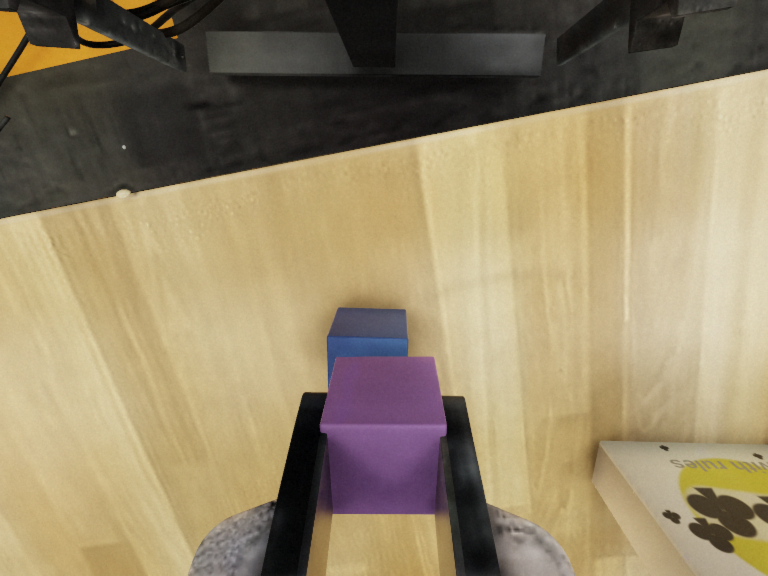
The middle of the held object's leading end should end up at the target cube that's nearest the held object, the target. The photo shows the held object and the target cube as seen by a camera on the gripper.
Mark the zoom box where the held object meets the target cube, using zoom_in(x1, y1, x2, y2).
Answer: zoom_in(200, 210, 500, 510)
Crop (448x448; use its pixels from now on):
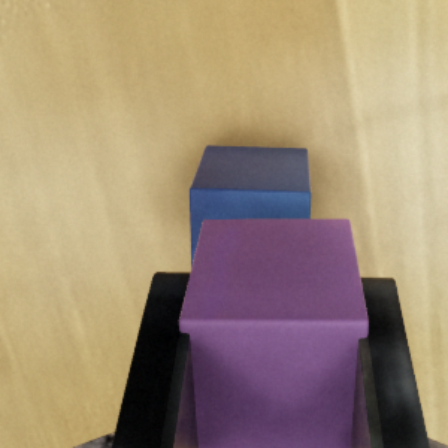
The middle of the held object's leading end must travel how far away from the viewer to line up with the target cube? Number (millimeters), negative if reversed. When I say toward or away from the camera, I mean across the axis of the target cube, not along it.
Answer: 5
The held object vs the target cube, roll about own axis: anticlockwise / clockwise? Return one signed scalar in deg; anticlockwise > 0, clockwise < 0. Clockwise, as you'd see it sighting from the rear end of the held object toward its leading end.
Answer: 2
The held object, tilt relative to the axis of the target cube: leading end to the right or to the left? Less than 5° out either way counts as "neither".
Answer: neither
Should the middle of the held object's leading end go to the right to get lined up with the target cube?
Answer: no
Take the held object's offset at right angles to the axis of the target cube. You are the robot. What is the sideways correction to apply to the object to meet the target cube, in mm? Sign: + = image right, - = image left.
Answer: -6 mm
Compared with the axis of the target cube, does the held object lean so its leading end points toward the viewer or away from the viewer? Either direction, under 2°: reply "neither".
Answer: toward
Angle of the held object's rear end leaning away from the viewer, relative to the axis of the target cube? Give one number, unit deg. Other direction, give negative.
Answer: 4
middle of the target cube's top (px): [249, 244]
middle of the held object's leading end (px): [277, 277]
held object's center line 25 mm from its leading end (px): [274, 390]
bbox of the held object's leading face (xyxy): [202, 217, 350, 332]
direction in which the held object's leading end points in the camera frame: [0.02, -0.38, 0.92]
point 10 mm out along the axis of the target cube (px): [246, 271]
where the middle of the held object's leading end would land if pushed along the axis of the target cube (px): [279, 226]
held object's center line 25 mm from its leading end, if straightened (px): [273, 379]
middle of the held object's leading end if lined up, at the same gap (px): [242, 297]
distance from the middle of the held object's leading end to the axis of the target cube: 8 mm
